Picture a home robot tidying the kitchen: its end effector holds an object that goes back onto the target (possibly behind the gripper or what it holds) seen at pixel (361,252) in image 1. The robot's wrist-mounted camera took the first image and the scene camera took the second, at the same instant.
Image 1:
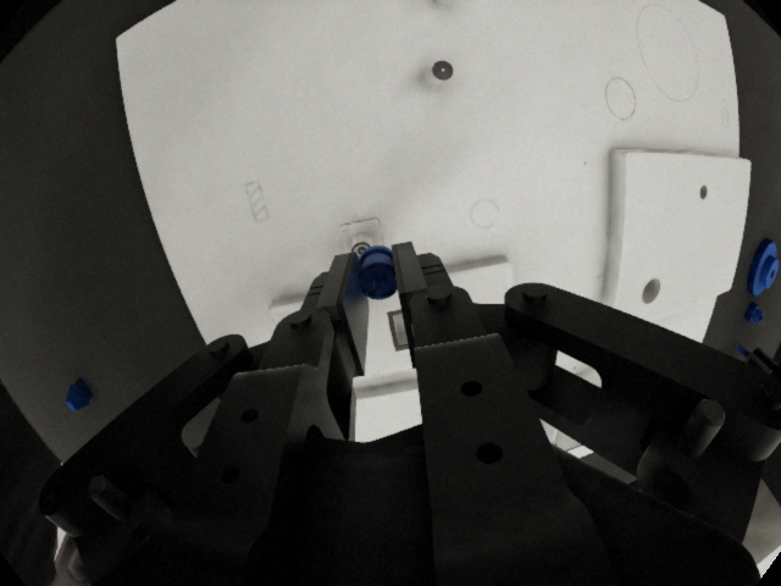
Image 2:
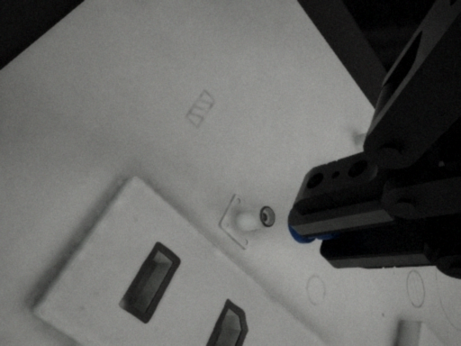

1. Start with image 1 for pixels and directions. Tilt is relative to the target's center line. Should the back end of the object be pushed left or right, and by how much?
Right, 1.7°

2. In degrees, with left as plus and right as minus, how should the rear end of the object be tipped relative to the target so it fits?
-1.7°

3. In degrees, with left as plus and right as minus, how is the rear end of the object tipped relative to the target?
+1.7°

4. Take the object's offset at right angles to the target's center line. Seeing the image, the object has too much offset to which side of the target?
The right
